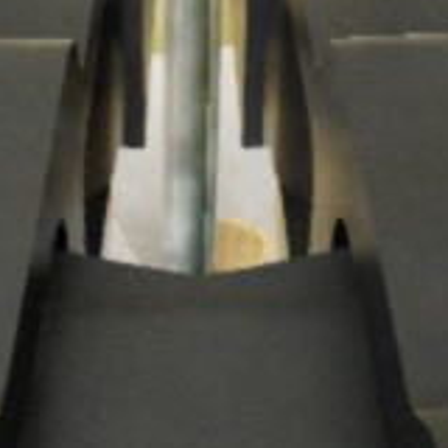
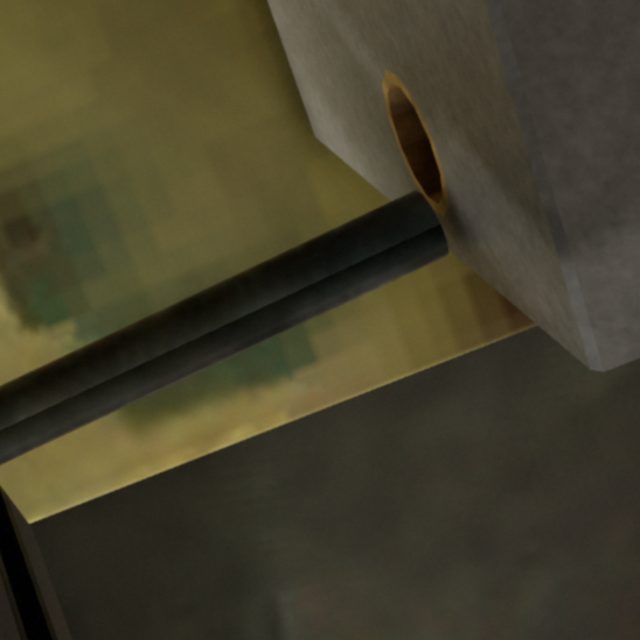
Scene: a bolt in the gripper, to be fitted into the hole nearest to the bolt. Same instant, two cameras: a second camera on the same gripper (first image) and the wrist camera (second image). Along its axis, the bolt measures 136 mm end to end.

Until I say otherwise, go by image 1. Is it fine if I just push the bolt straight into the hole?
No. Swing the bolt's rear end 2° right and 3° away from the camera, pivoting on its leading end. Shift the bolt 3.2 mm right and 6.1 mm away from the camera. Then slide it straight in.
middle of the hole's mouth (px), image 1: [218, 245]
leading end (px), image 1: [188, 261]
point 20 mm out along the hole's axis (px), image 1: [229, 92]
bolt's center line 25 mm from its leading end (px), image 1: [191, 65]
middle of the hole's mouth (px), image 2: [414, 143]
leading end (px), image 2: [431, 223]
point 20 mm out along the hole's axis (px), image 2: [184, 237]
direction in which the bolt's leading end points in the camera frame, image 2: [0.90, -0.43, -0.04]
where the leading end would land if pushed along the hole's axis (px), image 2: [451, 215]
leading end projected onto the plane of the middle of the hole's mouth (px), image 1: [187, 273]

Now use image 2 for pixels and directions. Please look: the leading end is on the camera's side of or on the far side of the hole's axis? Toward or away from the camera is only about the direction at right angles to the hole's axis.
camera's side

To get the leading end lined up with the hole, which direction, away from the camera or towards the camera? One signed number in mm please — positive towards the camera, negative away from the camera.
-2.4

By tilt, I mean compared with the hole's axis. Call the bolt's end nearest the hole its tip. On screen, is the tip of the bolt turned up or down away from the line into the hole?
up

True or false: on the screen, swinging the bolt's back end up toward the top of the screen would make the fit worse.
False
